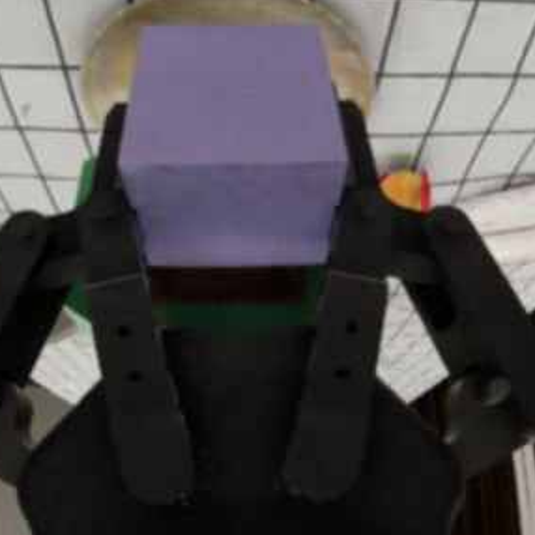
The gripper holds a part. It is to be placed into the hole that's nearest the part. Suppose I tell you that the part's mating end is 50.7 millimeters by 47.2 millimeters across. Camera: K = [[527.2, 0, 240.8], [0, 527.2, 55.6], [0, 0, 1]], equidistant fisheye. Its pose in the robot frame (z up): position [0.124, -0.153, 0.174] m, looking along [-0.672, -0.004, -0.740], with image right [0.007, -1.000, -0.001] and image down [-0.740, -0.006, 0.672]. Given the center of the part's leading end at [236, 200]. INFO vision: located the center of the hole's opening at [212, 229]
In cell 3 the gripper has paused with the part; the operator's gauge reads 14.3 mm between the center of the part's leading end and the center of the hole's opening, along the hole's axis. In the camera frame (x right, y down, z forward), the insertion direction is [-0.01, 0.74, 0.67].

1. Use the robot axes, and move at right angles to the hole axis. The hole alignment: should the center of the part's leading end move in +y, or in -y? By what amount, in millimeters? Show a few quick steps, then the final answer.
Move right ≈ -8.0 mm, along [0.00, -1.00, -0.05]
Move away from the camera ≈ -1.8 mm, along [0.00, 0.05, -1.00]
y: -8.0 × -1.0 + -1.8 × 0.05 = 7.9 mm
Answer: +y, 7.9 mm

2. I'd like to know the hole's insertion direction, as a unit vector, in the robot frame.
[-1.00, 0.00, 0.00]

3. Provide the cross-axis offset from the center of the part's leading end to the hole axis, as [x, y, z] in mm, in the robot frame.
[0.0, 7.9, 2.3]

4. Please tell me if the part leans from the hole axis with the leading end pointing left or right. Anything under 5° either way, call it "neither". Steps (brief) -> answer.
Leading end at [236, 200]
50 mm back along its center line: [236, 82]
If it were straight, that would be at [236, 86]
The difference has a component of 0.0 px left
At about 4.25 px/mm, that's 0.0 / 4.25 = 0.0 mm
Its back end leans asin(0.0 / 50) = 0° that way
Answer: neither

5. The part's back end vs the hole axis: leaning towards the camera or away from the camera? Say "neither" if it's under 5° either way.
neither

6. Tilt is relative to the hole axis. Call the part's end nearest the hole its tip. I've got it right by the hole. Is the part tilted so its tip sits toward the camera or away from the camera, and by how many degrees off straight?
Tip toward the camera, 2°

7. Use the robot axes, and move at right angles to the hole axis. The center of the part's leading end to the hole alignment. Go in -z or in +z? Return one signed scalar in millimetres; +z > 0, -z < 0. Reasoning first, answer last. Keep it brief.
Move right ≈ -8.0 mm, along [0.00, -1.00, -0.05]
Move away from the camera ≈ -1.8 mm, along [0.00, 0.05, -1.00]
z: -8.0 × -0.05 + -1.8 × -1.0 = 2.2 mm
Answer: 2.2

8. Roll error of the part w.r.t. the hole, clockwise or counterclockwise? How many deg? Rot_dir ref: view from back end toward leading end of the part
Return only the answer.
0°

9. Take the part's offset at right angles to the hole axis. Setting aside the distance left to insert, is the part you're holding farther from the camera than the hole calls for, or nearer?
Farther

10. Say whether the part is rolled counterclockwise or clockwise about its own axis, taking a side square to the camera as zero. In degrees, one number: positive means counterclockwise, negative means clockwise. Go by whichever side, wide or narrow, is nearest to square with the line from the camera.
1

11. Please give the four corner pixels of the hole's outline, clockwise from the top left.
[139, 167], [287, 167], [298, 297], [124, 296]

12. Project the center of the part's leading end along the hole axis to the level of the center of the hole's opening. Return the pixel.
[236, 223]
